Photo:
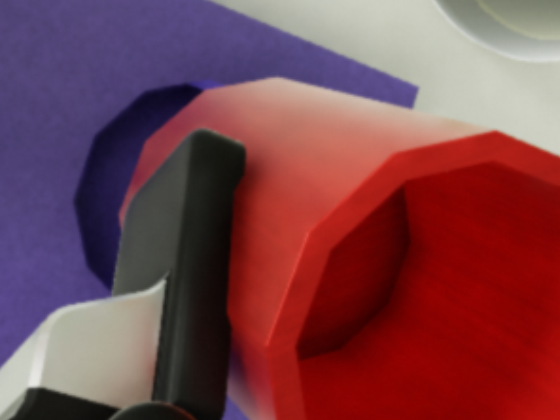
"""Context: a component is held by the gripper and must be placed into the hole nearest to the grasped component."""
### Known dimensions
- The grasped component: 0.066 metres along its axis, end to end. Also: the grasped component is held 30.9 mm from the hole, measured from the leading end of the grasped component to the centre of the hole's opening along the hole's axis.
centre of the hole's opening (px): (200, 205)
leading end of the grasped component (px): (261, 220)
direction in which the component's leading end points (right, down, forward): [-0.40, -0.18, 0.90]
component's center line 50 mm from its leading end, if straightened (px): (412, 258)
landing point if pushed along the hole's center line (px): (201, 204)
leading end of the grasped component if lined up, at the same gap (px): (260, 221)

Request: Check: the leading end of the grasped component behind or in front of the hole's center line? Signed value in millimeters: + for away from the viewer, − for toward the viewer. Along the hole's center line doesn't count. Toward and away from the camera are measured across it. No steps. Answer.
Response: 0.1

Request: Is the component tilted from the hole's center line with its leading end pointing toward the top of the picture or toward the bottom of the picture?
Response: up

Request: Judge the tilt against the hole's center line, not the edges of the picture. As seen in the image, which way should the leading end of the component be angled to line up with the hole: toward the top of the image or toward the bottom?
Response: bottom
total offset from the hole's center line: 0.2 mm
